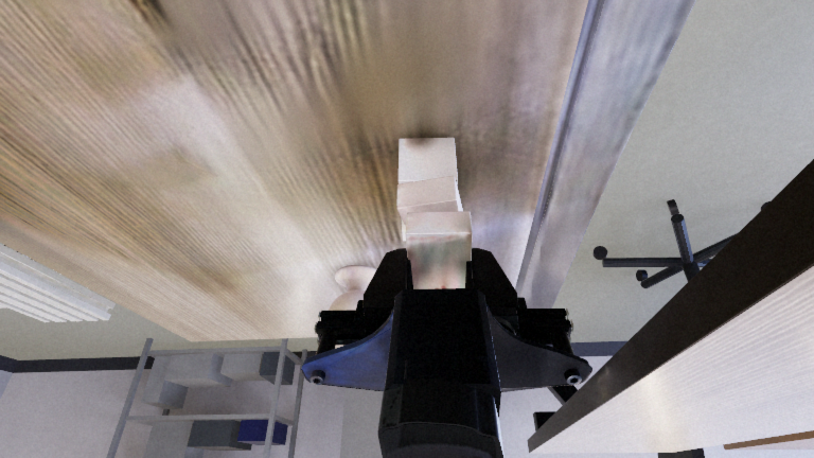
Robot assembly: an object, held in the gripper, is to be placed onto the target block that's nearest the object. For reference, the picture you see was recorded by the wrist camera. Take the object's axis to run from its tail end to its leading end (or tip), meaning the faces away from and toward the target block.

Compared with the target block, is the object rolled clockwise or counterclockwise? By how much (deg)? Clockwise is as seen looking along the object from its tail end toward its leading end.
10° clockwise
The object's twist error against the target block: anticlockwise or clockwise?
The twist error is clockwise.
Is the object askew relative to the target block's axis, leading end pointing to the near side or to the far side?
far side
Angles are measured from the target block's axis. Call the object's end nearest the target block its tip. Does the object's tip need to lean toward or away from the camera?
It needs to lean toward the camera.
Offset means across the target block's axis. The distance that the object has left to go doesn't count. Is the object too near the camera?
Yes
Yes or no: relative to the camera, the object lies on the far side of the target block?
No
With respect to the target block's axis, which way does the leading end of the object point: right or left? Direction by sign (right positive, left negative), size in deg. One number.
+1
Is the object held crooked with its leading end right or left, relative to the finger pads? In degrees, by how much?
0°
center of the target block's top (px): (437, 235)
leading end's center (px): (439, 256)
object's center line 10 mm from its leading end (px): (439, 271)
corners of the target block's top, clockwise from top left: (395, 208), (457, 199), (471, 258), (422, 263)
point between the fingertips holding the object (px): (439, 266)
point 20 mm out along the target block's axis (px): (438, 270)
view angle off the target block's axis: 59°
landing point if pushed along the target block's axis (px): (438, 231)
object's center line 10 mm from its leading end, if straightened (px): (440, 274)
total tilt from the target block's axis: 15°
